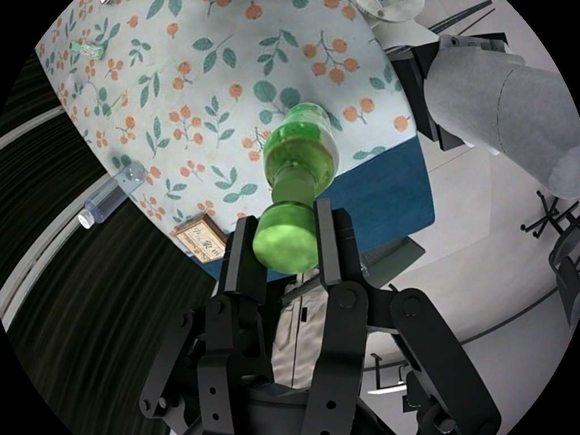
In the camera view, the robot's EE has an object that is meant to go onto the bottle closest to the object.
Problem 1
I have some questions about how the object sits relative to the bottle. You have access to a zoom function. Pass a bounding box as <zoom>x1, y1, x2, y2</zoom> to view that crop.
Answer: <zoom>230, 160, 350, 280</zoom>
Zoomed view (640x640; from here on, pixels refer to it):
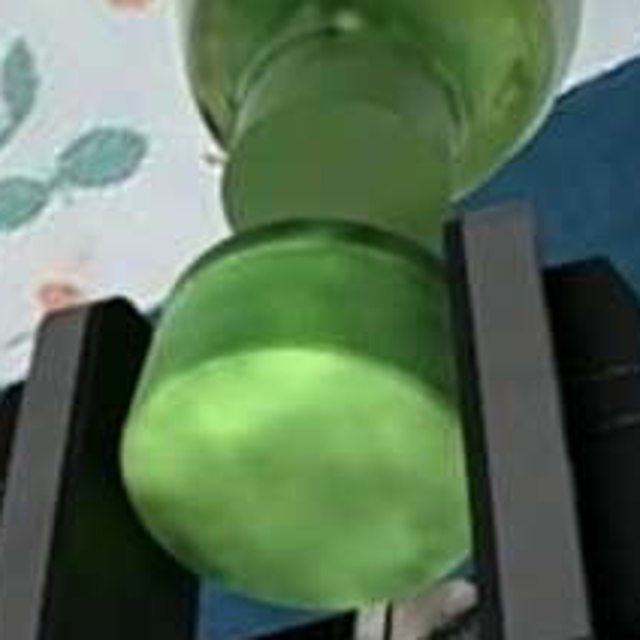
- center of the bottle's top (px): [335, 202]
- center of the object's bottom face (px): [326, 361]
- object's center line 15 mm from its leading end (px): [307, 481]
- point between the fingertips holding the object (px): [313, 377]
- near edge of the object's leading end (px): [352, 218]
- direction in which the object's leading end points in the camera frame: [0.11, -0.60, 0.80]
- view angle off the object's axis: 40°
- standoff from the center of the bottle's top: 26 mm
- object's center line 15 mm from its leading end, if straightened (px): [306, 484]
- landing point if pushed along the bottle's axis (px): [353, 200]
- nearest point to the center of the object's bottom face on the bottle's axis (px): [304, 363]

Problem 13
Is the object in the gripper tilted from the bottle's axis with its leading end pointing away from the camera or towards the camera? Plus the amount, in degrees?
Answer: away, 1°
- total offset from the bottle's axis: 2 mm
